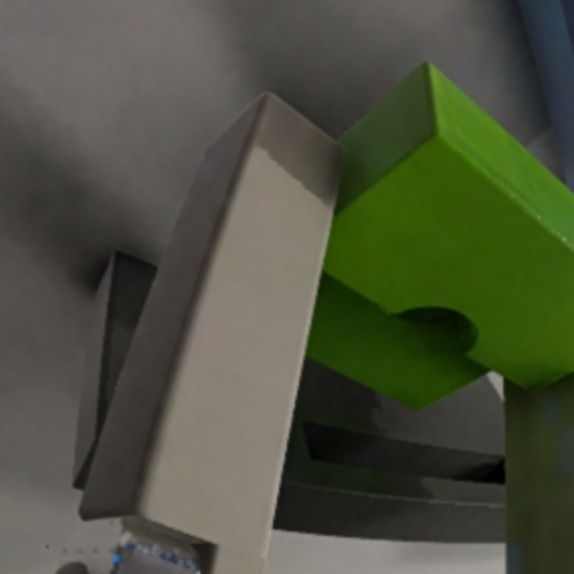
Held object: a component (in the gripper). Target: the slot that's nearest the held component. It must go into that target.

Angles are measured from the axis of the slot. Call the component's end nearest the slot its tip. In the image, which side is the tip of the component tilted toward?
Left
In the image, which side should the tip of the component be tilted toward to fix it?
Right
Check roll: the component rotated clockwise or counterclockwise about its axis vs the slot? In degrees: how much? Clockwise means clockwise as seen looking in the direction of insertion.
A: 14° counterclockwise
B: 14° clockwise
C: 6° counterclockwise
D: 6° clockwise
D
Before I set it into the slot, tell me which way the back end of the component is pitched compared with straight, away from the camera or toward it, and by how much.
Toward the camera by 10°
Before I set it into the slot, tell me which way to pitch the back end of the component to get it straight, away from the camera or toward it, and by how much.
Away from the camera by 10°
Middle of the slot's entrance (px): (423, 459)
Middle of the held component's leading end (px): (319, 343)
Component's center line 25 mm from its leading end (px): (402, 288)
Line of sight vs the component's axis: 50°
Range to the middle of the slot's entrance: 14.2 cm
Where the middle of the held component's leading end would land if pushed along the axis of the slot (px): (296, 376)
